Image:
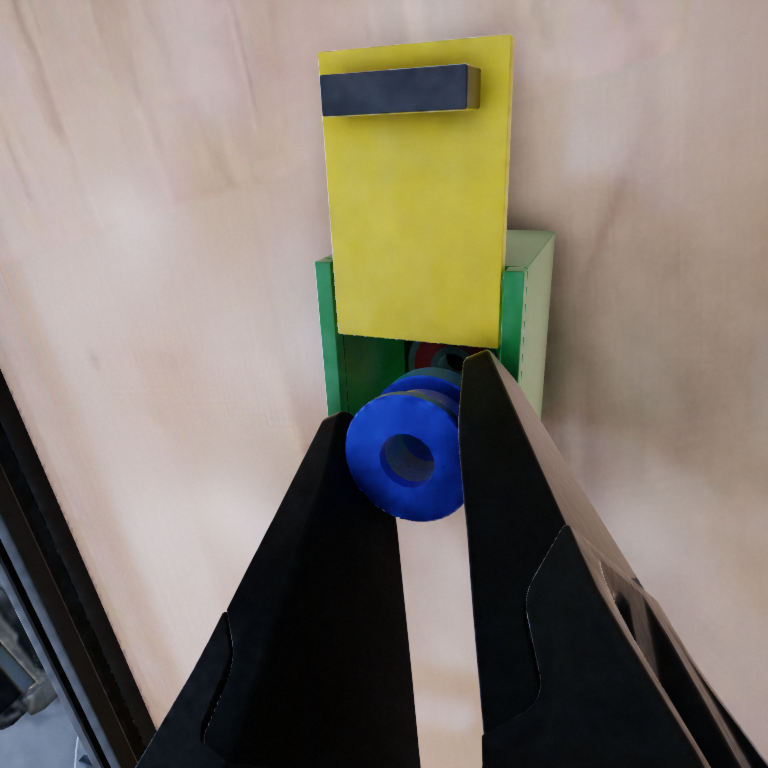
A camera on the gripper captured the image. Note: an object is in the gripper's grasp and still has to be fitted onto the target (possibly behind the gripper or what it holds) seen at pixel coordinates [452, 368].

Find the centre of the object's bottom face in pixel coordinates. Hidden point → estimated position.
(437, 425)
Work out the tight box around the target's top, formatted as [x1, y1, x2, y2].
[407, 322, 499, 410]
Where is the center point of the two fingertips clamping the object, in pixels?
(420, 396)
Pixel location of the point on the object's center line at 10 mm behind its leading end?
(416, 449)
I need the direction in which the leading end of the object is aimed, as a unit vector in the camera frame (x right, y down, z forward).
[0.39, -0.31, 0.87]
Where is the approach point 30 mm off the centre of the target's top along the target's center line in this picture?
(399, 438)
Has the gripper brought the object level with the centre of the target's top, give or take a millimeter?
no
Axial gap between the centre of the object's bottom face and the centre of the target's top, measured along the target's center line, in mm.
23 mm
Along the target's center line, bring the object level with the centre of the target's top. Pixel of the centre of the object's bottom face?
(471, 373)
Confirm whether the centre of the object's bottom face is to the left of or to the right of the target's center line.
right
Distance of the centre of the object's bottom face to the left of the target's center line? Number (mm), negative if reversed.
-4
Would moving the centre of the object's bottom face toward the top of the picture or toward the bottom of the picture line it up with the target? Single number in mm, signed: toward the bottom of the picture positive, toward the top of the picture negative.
-1
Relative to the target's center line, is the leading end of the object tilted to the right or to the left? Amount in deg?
right, 1°
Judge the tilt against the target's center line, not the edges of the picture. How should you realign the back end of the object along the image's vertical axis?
Tilt it down
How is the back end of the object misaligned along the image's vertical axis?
Tilted up
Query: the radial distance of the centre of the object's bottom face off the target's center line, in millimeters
4 mm
